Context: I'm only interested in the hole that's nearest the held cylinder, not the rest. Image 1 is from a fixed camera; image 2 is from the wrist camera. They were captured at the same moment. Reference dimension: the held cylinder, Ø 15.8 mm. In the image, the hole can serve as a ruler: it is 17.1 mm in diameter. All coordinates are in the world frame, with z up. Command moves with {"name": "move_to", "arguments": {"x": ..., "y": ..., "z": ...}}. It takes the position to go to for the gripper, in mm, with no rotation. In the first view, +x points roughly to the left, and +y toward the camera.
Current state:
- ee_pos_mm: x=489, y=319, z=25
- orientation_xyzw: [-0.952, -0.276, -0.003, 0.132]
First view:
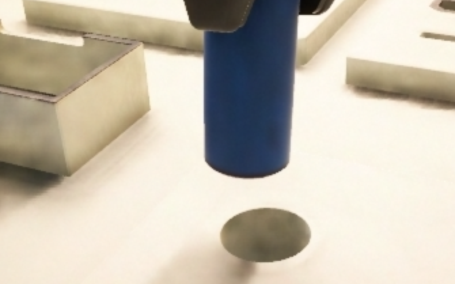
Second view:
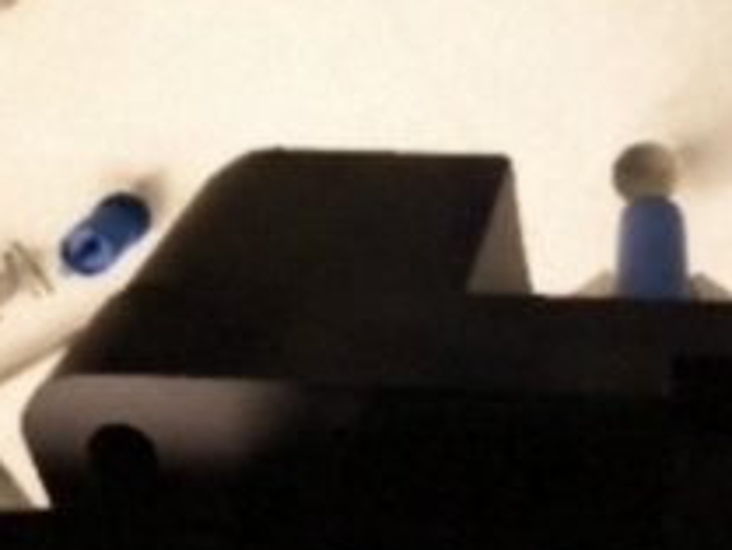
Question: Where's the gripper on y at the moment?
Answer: 319 mm

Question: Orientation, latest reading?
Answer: [-0.952, -0.276, -0.003, 0.132]

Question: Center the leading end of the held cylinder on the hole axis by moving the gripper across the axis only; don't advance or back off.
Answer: {"name": "move_to", "arguments": {"x": 486, "y": 323, "z": 25}}
